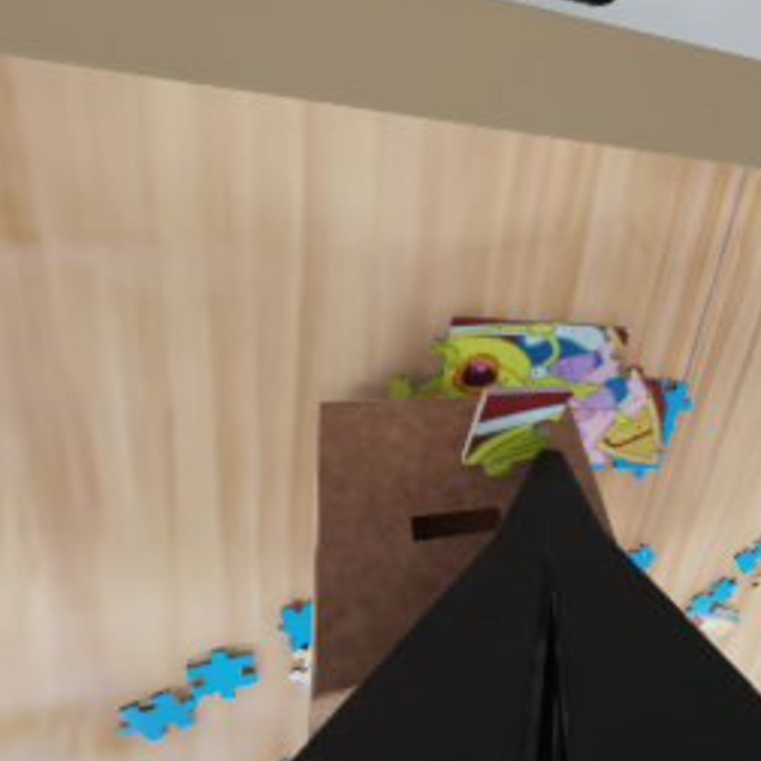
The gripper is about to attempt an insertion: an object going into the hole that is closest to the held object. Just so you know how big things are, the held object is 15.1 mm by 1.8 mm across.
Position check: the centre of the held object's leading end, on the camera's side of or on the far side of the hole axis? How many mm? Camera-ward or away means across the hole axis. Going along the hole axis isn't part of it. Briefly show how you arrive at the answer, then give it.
Leading end at [495, 471], hole at [457, 523]
Gap along the axis ≈ 17.1 mm
Pushed straight in, it lands at [478, 514]
Its miss has a component of 15.4 px away from the camera
Scale that way ≈ 4.55 px/mm
Offset = 15.4 / 4.55 = 3.4 mm
=> 3.4 mm to the far side

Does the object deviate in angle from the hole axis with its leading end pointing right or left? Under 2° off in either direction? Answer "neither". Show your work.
Leading end at [495, 471]
20 mm back along its center line: [522, 407]
If it were straight, that would be at [521, 408]
The difference has a component of 0.2 px right
At about 5.83 px/mm, that's 0.2 / 5.83 = 0.0 mm
Its back end leans asin(0.0 / 20) = 0° that way
=> neither

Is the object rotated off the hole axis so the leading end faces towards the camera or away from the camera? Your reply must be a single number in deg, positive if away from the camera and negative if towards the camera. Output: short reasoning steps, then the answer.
If it were straight, the object would be seen about 33° from end-on
It's seen about 34° from end-on
Its back end leans 34 - 33 = 1° away from the camera, so its leading end points towards the camera
=> -1
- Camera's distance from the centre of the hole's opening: 12.8 cm
